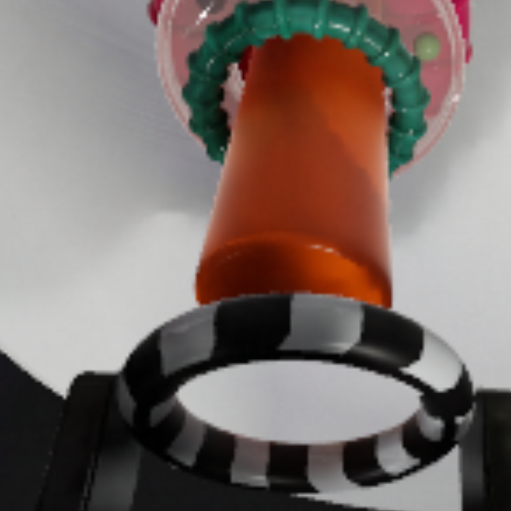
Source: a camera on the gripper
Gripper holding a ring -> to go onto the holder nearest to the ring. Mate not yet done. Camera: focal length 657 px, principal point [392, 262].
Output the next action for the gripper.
Shift the ring 3 mm left and 4 mm to the far side. Then slide it straight on.

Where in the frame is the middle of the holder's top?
[293, 309]

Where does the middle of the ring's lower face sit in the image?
[304, 383]

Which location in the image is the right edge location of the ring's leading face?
[459, 392]

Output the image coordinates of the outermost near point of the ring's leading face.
[315, 285]

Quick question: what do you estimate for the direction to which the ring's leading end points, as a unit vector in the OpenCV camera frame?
[-0.02, -0.76, 0.64]

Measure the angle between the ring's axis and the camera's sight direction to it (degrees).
60.4°

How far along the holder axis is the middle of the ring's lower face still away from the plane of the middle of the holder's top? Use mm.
19 mm

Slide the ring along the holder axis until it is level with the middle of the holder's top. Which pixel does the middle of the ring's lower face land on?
[311, 297]
